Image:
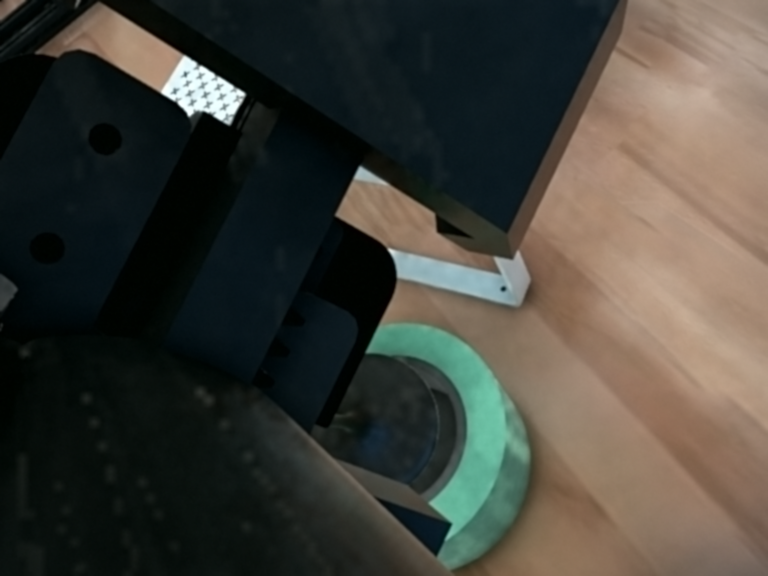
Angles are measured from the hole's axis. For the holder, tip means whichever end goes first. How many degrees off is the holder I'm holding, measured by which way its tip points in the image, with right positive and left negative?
-5°
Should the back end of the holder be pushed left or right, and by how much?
Left, 5°
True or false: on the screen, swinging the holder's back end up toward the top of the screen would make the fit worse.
False
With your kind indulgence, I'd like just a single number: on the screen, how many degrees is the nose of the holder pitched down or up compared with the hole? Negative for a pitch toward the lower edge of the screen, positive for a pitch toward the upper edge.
+15°
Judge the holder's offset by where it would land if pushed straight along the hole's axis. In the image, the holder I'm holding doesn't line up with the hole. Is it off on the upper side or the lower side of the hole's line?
upper
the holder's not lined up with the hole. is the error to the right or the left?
to the left
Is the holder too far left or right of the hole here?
left
